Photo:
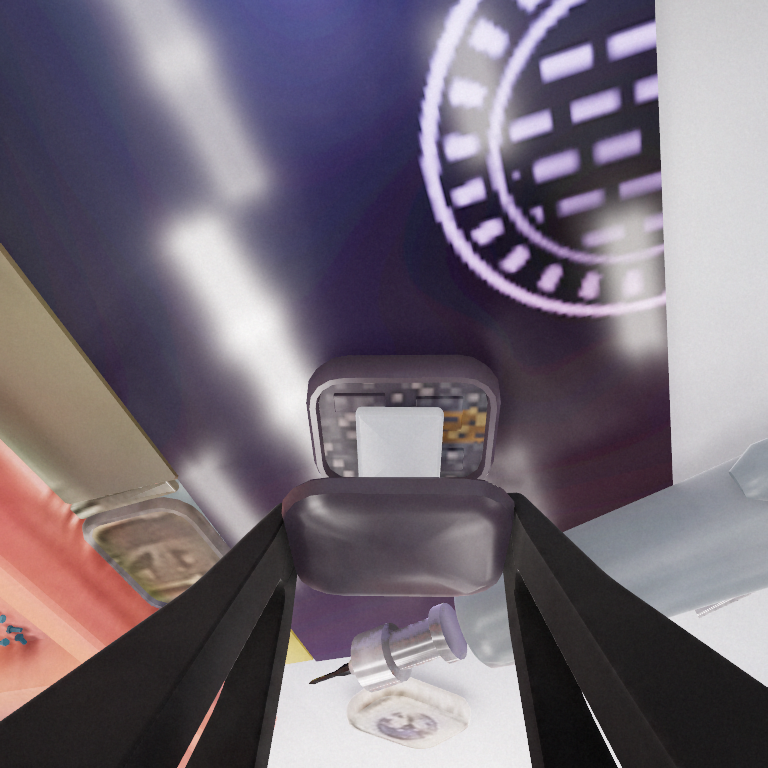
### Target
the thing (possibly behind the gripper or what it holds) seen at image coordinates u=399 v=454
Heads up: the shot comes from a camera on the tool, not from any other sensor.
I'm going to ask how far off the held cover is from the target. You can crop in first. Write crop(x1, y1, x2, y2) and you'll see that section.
crop(220, 220, 630, 630)
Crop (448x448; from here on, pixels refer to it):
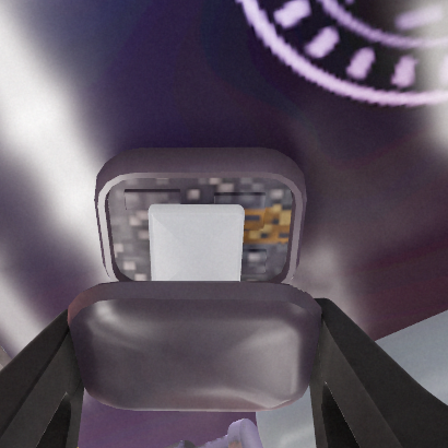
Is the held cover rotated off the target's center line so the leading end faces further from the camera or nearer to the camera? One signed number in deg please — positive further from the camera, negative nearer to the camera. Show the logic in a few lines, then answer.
Leading end at (194, 344)
10 mm back along its center line: (194, 396)
If it were straight, that would be at (194, 393)
The difference has a component of 3.0 px further from the camera
At about 3.67 px/mm, that's 3.0 / 3.67 = 0.8 mm
Its back end leans asin(0.8 / 10) = 5° that way, so its leading end points nearer to the camera
Final answer: -5
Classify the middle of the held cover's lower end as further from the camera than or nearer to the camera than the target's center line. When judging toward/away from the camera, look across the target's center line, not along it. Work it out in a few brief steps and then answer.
Leading end at (194, 344), target at (195, 255)
Gap along the axis ≈ 26.5 mm
Pushed straight on, it lands at (195, 244)
Its miss has a component of 11.5 px nearer to the camera
Scale that way ≈ 3.46 px/mm
Offset = 11.5 / 3.46 = 3.3 mm
Final answer: Nearer
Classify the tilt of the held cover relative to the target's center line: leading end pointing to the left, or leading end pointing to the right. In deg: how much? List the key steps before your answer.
Leading end at (194, 344)
10 mm back along its center line: (194, 396)
If it were straight, that would be at (194, 393)
The difference has a component of 0.3 px to the right
At about 6.07 px/mm, that's 0.3 / 6.07 = 0.0 mm
Its back end leans asin(0.0 / 10) = 0° that way
Final answer: 0°
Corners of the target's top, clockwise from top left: (146, 211), (245, 212), (240, 295), (151, 294)
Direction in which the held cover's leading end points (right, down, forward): [0.02, -0.65, 0.76]
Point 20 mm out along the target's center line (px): (195, 328)
